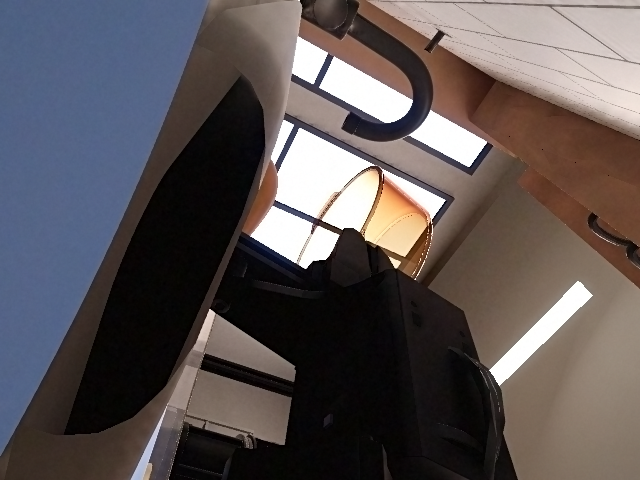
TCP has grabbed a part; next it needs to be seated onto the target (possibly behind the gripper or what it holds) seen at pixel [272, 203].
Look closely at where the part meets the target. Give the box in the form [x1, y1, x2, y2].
[180, 130, 430, 380]
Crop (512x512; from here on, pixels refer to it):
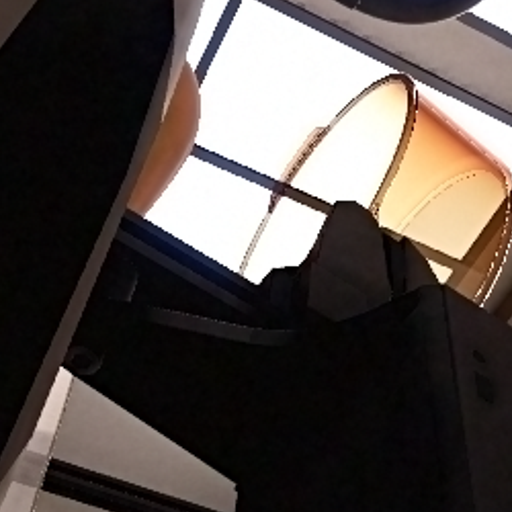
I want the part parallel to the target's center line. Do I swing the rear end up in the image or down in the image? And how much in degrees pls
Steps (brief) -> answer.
Leading end at (310, 207)
10 mm back along its center line: (341, 226)
If it were straight, that would be at (343, 221)
The difference has a component of 5.5 px down in the image
At about 3.73 px/mm, that's 5.5 / 3.73 = 1.5 mm
Its rear end leans asin(1.5 / 10) = 9° that way, so its leading end points up in the image
Answer: Up, 9 deg
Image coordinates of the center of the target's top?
(188, 151)
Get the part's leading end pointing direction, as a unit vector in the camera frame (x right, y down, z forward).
[-0.82, -0.51, -0.25]
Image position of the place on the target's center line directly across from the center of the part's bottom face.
(302, 201)
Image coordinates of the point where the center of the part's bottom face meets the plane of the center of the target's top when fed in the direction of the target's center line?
(192, 155)
